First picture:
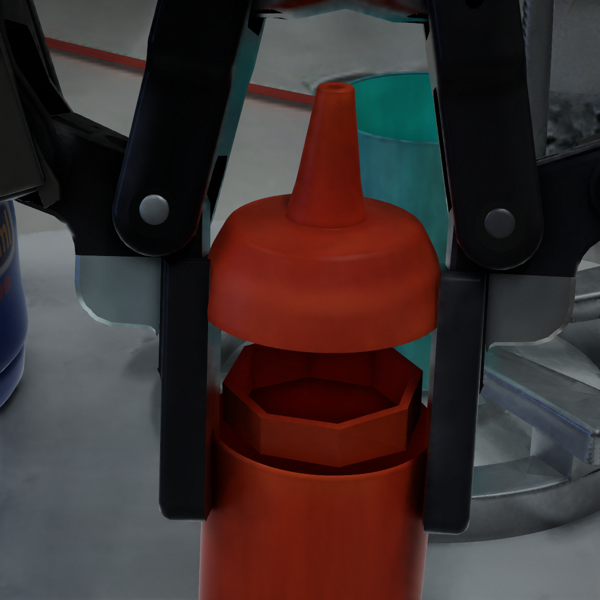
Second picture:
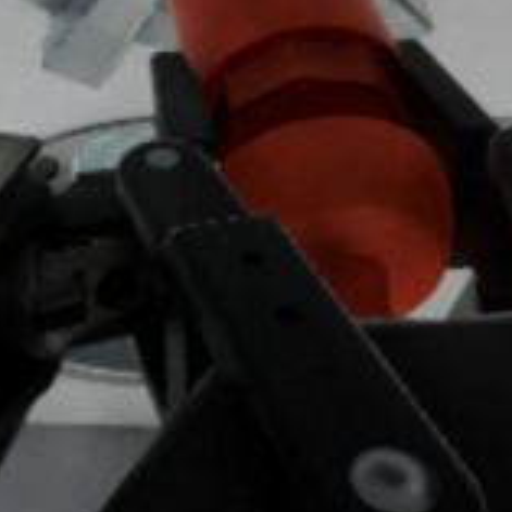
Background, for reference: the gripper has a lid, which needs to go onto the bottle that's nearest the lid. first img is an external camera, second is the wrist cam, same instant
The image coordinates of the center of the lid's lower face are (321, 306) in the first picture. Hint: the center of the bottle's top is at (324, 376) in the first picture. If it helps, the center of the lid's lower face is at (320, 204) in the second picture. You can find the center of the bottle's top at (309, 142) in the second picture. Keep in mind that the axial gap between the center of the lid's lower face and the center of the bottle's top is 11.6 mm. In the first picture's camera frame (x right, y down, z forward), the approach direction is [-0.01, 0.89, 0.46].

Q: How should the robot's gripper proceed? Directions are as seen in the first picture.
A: Tilt the lid's tail end 5 degrees to the near side, pivoting on its leading end. Then slide it straight on.
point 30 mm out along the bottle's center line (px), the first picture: (328, 188)
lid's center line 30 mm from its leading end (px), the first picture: (326, 103)
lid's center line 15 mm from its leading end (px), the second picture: (343, 290)
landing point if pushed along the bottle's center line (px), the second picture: (306, 142)
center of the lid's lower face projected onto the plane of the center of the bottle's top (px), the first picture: (320, 376)
